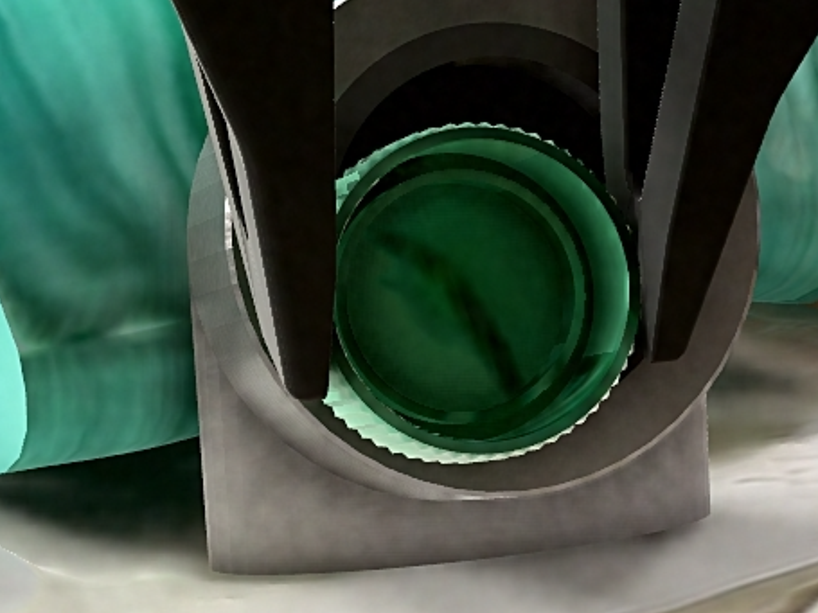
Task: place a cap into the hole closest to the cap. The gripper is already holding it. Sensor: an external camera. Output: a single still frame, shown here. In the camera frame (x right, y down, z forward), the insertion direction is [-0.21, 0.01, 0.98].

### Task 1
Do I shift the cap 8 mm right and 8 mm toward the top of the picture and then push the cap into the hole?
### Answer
Yes. It's already straight, so go ahead.
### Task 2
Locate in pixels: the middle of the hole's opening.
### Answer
[496, 223]
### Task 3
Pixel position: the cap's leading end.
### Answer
[447, 299]
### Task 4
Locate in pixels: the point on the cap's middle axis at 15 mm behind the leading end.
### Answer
[476, 291]
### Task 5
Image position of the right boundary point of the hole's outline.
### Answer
[660, 225]
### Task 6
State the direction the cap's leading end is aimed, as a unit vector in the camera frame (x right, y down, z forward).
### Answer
[-0.20, 0.01, 0.98]
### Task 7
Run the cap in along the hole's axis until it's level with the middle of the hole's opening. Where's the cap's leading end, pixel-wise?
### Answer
[421, 305]
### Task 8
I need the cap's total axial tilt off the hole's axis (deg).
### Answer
0°
